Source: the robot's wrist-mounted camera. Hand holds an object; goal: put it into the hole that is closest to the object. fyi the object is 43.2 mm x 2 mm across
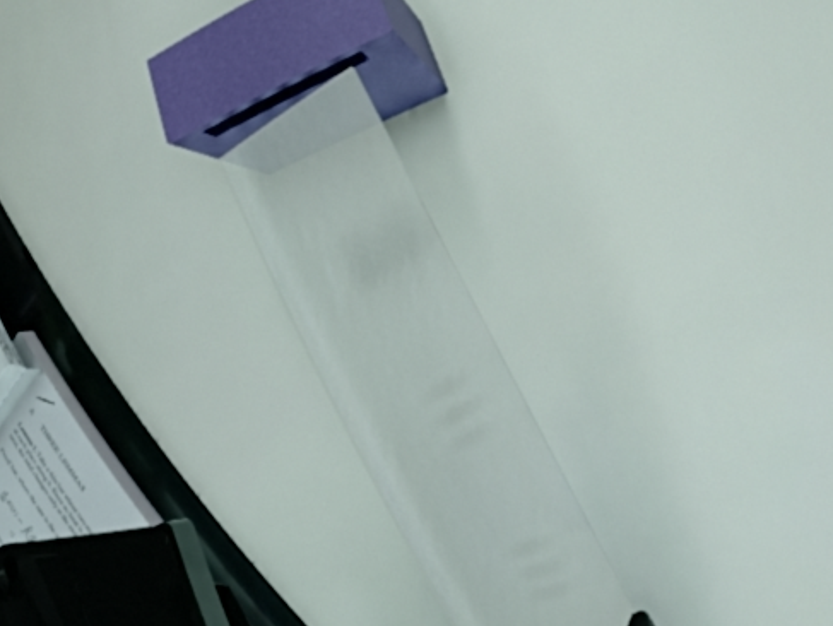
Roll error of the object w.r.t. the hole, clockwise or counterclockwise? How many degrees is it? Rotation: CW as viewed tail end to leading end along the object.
counterclockwise, 4 degrees

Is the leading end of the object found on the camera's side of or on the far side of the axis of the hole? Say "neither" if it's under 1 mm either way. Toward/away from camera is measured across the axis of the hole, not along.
camera's side

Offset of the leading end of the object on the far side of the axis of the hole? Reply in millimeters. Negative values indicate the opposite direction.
-5.9

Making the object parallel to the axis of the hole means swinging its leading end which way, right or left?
right

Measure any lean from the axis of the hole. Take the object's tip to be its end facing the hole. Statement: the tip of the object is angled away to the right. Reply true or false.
false

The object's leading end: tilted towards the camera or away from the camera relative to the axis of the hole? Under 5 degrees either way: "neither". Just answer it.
neither

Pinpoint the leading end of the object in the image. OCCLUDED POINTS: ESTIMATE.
(283, 115)

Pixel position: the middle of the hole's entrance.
(283, 95)

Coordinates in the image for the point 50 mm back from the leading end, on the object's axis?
(369, 293)

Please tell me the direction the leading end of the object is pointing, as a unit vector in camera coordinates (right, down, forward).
[-0.46, -0.89, 0.07]

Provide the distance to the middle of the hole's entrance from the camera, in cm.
19.3 cm

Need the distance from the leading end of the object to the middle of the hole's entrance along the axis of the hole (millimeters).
7.7 mm

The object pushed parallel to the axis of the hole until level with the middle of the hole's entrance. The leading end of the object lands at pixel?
(274, 88)

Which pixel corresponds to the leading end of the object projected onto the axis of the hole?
(292, 121)

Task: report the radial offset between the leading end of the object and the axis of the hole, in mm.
6.2 mm
